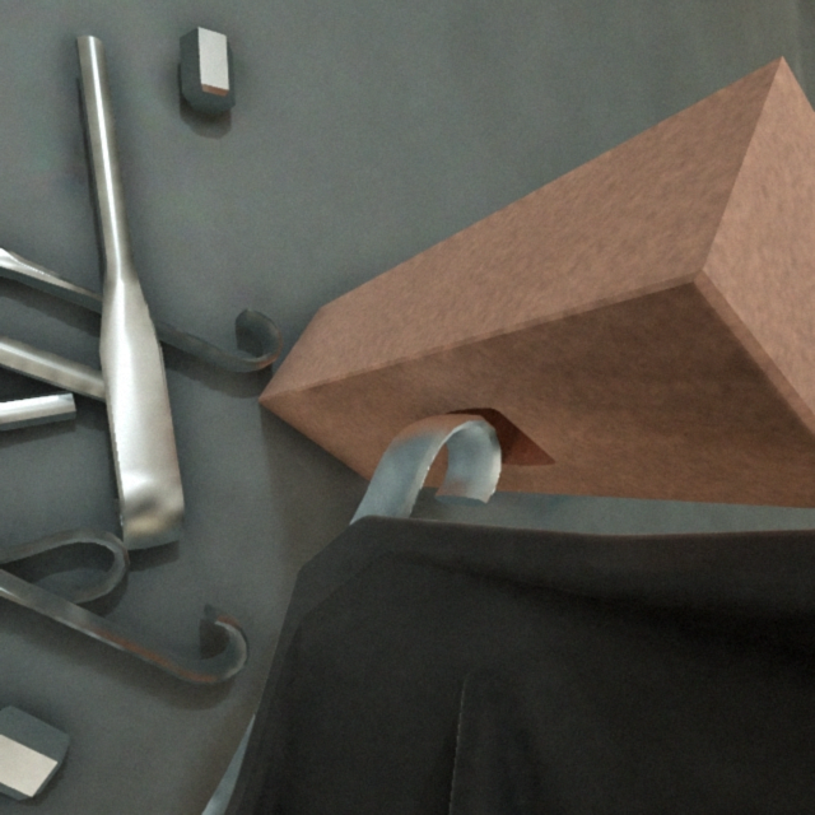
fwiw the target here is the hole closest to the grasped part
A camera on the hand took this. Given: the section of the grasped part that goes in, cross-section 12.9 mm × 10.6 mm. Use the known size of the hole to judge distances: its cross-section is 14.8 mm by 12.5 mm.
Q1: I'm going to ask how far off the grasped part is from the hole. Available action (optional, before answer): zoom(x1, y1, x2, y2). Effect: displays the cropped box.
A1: zoom(340, 240, 630, 530)
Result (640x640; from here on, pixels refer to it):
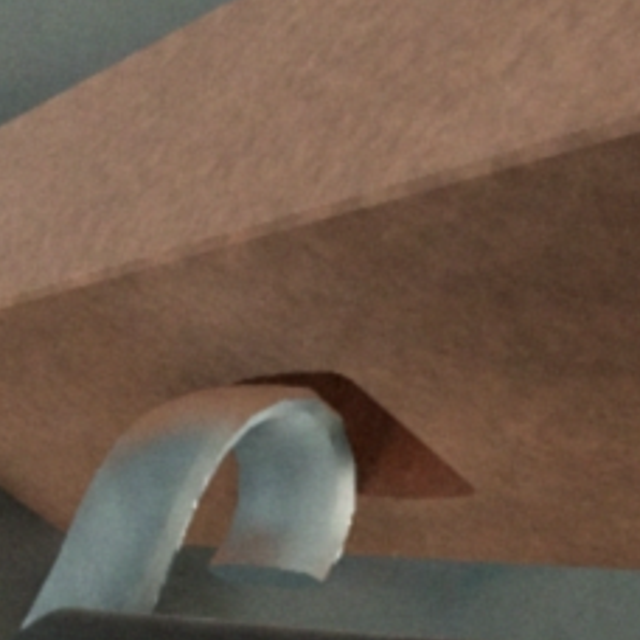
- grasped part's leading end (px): (276, 401)
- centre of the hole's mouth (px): (348, 438)
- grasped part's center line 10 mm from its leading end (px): (209, 539)
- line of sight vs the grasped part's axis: 66°
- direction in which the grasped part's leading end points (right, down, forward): [0.44, -0.81, 0.39]
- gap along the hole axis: 2.1 mm
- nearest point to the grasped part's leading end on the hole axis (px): (335, 465)
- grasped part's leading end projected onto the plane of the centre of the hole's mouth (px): (290, 374)
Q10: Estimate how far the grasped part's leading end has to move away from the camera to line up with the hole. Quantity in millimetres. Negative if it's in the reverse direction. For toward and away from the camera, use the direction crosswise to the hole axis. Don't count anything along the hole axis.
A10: +5.2
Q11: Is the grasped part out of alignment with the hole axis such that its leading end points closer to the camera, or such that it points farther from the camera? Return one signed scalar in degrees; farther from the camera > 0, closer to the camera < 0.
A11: +1
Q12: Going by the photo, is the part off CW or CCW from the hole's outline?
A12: It's off 3° CW.
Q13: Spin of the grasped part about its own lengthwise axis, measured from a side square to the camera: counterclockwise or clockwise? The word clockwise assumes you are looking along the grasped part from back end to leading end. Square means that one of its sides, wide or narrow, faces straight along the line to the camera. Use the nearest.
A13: clockwise
